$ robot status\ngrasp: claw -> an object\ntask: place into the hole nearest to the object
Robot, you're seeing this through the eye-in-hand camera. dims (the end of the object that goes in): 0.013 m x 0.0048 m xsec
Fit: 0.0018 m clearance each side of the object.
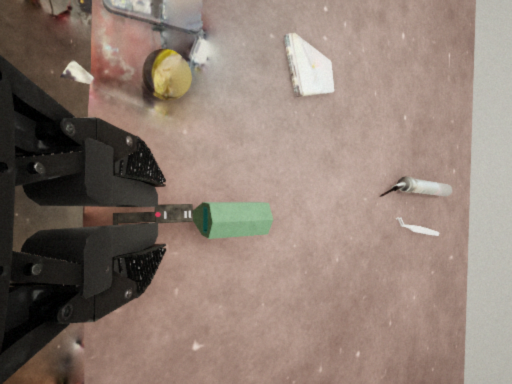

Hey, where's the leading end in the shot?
x=192, y=212
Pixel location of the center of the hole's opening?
x=205, y=219
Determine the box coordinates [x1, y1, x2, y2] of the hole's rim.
[203, 208, 207, 231]
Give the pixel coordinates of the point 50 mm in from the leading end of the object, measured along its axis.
x=116, y=215
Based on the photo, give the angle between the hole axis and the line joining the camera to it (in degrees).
70 degrees
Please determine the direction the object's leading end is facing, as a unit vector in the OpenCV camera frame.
[0.93, 0.00, 0.38]
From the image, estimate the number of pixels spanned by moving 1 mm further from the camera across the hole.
0.5
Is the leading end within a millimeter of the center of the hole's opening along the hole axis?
no
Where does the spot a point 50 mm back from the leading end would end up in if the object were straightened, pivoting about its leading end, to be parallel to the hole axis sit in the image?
x=116, y=215
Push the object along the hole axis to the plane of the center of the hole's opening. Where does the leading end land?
x=205, y=212
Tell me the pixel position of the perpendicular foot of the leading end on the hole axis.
x=192, y=220
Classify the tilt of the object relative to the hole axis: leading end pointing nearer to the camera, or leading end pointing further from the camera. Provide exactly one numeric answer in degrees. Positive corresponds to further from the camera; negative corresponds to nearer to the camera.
-8
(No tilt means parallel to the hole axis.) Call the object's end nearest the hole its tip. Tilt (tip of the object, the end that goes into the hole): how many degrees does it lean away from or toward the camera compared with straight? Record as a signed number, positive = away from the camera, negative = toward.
-8°
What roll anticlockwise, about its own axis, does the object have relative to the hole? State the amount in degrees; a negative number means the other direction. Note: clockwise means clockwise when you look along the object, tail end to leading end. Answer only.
9
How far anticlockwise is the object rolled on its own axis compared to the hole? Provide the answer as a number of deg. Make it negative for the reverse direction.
9
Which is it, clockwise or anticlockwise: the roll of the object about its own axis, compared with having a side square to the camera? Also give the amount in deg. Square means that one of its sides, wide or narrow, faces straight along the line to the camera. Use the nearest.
anticlockwise, 2 degrees
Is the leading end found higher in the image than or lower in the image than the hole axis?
higher
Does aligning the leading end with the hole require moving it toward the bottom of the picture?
yes
